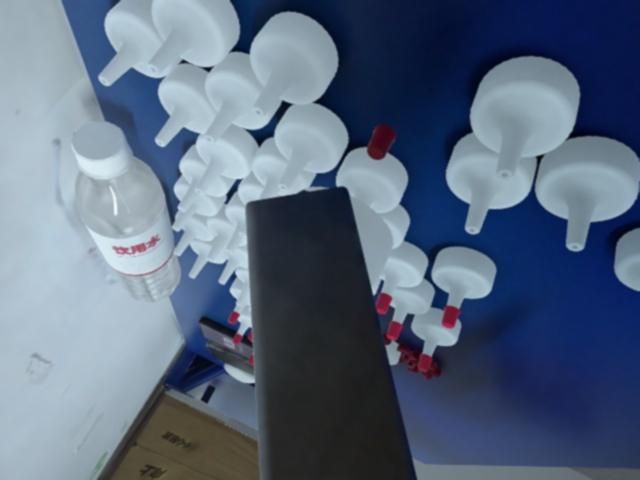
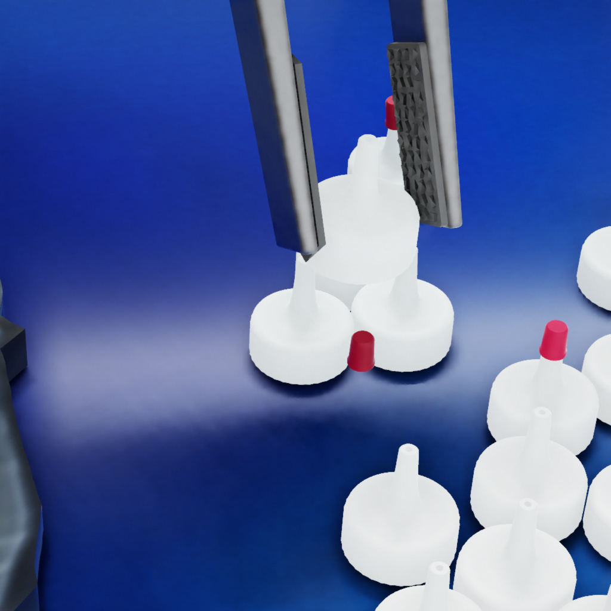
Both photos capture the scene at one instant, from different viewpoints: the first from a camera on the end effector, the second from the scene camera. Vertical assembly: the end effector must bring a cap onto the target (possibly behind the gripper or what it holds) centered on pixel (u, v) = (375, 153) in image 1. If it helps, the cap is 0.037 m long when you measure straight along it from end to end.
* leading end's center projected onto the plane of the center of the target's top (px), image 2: (349, 336)
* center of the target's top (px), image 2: (363, 336)
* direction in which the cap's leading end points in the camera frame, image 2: [-0.07, 0.74, 0.67]
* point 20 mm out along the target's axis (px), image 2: (367, 283)

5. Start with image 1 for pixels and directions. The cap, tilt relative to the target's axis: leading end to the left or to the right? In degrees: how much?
2.8° right

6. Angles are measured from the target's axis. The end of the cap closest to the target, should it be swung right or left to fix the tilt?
It should be swung left.
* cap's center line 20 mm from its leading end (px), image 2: (363, 190)
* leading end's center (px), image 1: (341, 224)

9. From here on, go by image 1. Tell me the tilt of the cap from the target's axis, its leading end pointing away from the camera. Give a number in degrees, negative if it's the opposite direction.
-1.1
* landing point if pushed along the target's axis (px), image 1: (379, 146)

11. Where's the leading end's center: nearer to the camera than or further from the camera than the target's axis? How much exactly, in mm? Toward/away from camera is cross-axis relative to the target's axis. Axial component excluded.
4.0 mm nearer

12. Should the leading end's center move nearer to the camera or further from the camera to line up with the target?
further
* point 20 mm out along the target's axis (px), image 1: (354, 197)
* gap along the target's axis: 33.5 mm
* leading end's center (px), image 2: (356, 245)

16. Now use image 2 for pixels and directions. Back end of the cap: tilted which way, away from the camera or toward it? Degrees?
Toward the camera, 2.6°

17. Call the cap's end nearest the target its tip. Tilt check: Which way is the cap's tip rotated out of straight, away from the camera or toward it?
The tip is rotated 2.6° away from the camera.
